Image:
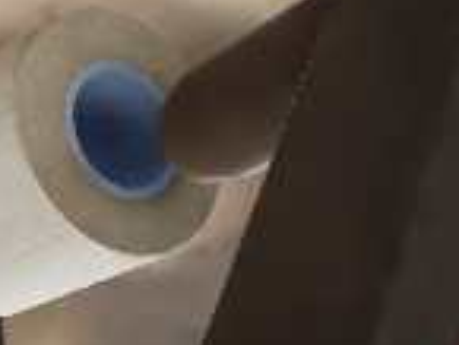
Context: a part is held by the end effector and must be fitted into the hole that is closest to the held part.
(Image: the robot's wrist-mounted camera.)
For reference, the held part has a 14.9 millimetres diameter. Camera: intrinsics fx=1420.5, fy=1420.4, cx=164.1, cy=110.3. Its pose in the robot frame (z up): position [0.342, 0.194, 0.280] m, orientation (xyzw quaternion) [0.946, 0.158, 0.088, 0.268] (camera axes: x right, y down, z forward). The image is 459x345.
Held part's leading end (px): [188, 139]
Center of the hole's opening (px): [123, 129]
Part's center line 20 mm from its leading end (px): [294, 79]
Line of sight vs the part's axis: 44.7 deg
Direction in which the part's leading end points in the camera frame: [-0.60, 0.36, 0.71]
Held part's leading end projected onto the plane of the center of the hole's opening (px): [127, 167]
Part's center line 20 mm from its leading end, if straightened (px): [300, 87]
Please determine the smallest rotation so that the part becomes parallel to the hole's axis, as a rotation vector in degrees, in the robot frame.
[2, 1, -3]
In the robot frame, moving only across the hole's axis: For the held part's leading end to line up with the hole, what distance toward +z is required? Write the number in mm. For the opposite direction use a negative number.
-4.3
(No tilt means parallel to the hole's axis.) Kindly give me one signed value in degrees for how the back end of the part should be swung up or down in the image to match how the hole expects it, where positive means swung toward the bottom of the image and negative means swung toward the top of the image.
+3.2°
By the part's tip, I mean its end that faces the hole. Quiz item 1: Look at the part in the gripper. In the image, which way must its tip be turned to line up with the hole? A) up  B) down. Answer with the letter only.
A
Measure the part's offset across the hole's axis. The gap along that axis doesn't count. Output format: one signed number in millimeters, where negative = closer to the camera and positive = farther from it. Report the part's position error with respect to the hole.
-2.5
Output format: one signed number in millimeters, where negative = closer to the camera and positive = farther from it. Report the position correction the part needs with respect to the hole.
2.5
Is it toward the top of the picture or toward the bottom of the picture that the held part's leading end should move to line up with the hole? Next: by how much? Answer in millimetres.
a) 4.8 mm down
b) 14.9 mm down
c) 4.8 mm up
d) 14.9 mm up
c
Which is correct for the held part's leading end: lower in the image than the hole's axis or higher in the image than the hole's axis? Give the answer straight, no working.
Lower
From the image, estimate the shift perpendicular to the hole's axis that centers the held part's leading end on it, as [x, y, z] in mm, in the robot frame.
[-1.3, 3.0, -4.3]
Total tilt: 3.4 deg
